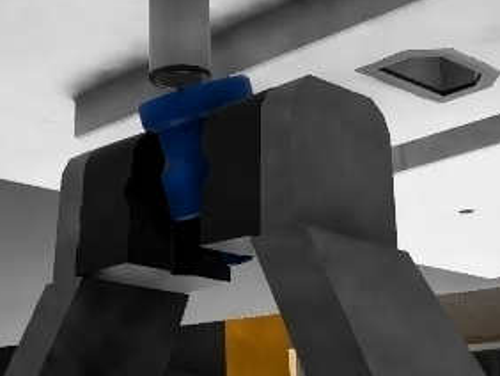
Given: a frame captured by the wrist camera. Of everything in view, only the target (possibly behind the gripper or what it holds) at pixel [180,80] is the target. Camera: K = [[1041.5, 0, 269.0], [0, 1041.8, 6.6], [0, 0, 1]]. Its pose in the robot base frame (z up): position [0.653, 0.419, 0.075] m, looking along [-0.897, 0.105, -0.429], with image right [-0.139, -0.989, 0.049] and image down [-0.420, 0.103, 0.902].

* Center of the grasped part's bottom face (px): [192, 90]
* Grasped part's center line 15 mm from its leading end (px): [225, 206]
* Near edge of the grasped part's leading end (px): [197, 84]
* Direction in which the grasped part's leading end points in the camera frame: [-0.28, -0.95, 0.13]
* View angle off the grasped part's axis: 86°
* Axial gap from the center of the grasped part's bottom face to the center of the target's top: 4 mm
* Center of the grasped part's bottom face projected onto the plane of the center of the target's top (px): [192, 60]

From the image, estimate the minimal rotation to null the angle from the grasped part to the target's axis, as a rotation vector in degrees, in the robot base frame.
[-11, 19, 0]

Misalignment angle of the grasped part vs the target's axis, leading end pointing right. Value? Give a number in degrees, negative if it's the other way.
-15

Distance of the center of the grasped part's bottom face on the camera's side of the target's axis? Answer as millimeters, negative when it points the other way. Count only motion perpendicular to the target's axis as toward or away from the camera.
7

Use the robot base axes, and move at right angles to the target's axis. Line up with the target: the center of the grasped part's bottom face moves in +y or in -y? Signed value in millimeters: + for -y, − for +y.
-3

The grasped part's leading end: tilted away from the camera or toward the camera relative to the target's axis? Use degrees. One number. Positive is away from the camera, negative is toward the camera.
-17

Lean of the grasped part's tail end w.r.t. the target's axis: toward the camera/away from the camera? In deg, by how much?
Away, 17°

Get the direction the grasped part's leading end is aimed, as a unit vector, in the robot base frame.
[0.33, 0.19, -0.93]

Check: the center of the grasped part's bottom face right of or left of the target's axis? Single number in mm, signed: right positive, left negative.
2

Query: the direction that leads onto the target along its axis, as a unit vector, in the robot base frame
[0.00, 0.00, -1.00]
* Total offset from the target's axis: 7 mm
